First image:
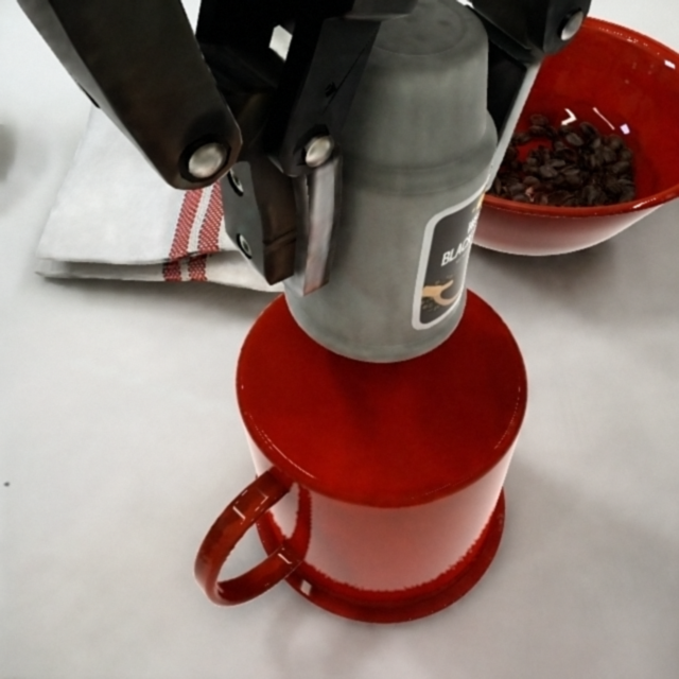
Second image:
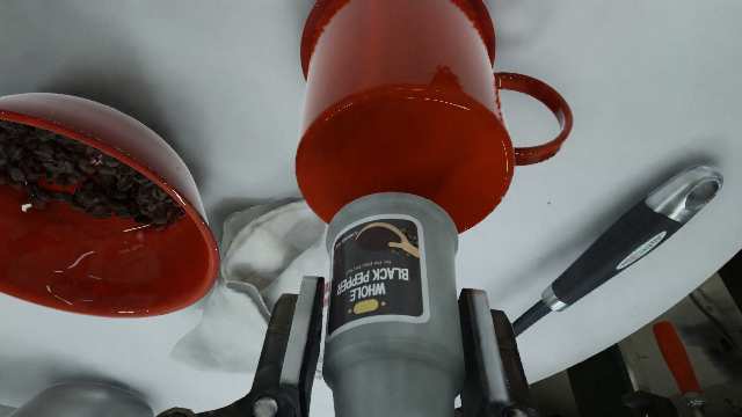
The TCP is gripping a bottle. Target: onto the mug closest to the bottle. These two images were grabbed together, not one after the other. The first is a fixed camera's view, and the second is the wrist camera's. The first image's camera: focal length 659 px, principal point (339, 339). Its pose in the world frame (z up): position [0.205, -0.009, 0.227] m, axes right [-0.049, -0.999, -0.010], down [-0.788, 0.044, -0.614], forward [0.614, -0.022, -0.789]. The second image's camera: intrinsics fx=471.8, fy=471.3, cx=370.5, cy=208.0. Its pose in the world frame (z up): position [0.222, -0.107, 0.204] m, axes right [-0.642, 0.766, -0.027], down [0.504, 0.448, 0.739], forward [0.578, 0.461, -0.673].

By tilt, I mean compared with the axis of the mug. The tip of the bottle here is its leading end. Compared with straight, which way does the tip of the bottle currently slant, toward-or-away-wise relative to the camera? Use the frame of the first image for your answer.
Away from the camera
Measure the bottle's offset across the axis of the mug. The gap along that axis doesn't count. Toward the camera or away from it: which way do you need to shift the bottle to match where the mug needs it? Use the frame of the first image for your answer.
Toward
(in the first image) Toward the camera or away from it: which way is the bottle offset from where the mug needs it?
Away
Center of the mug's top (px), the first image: (382, 363)
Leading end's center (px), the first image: (374, 290)
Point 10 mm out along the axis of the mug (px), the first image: (383, 340)
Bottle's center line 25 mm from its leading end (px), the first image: (382, 219)
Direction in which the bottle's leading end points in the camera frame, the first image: [-0.03, 0.57, 0.82]
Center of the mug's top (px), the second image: (403, 182)
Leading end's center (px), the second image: (391, 239)
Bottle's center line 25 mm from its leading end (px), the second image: (392, 299)
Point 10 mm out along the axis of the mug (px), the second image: (403, 202)
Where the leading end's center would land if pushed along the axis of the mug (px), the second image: (391, 197)
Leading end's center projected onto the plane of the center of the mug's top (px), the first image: (371, 338)
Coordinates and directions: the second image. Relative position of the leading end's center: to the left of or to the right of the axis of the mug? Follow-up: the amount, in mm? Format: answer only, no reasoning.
Left, 4.3 mm
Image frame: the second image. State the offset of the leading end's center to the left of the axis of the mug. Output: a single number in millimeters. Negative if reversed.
4.3
